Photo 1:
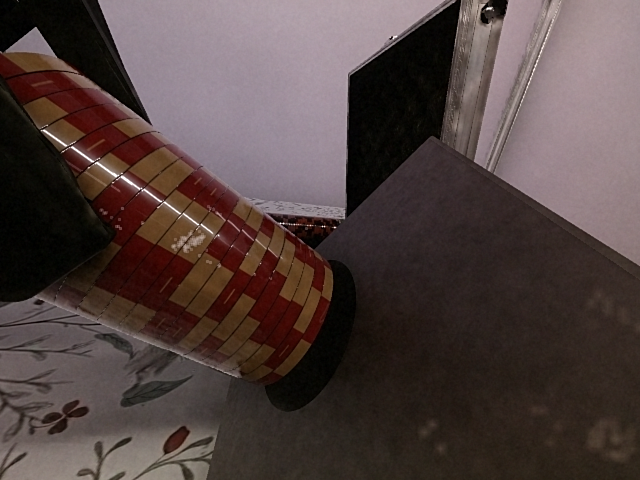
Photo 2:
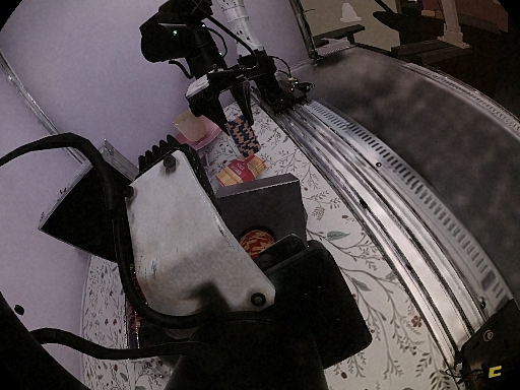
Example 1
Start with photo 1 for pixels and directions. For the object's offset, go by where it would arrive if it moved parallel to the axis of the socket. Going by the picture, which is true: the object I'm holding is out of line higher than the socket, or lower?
higher

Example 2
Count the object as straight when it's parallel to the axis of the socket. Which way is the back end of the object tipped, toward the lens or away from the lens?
Toward the lens

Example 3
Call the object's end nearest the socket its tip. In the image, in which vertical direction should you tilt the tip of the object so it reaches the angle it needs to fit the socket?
Up

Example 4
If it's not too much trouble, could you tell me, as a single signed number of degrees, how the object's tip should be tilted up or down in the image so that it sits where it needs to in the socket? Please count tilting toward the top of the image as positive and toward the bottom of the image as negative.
+5°
